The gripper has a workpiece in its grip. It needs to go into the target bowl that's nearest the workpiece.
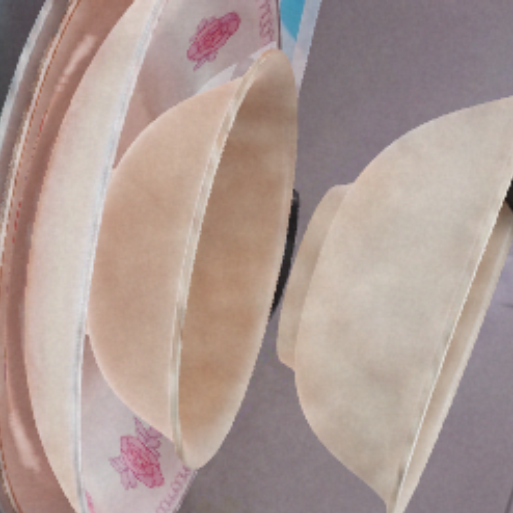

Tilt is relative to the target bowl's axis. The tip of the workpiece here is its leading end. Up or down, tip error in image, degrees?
Up 4°
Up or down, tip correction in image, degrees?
Down 4°
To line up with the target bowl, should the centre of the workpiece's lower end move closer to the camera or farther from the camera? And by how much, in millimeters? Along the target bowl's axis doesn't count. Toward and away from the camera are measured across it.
Unclear from this view: somewhere between 1 mm closer and 12 mm farther. I'd look again from closer, or from another side.
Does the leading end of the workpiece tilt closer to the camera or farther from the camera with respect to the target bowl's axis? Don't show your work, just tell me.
farther
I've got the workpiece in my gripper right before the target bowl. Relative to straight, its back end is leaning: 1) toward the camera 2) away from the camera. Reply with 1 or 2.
1
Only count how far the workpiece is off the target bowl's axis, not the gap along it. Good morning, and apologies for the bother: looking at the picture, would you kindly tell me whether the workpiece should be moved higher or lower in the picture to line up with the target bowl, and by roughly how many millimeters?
Lower, by 1 mm
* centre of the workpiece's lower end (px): [309, 276]
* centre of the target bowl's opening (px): [241, 270]
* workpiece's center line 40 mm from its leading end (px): [461, 310]
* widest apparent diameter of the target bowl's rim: 397 px
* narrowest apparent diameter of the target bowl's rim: 82 px
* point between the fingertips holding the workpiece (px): [501, 144]
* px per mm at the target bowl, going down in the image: 3.7
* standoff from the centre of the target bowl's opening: 19 mm
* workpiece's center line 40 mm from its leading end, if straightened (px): [465, 299]
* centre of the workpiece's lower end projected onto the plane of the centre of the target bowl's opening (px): [241, 266]
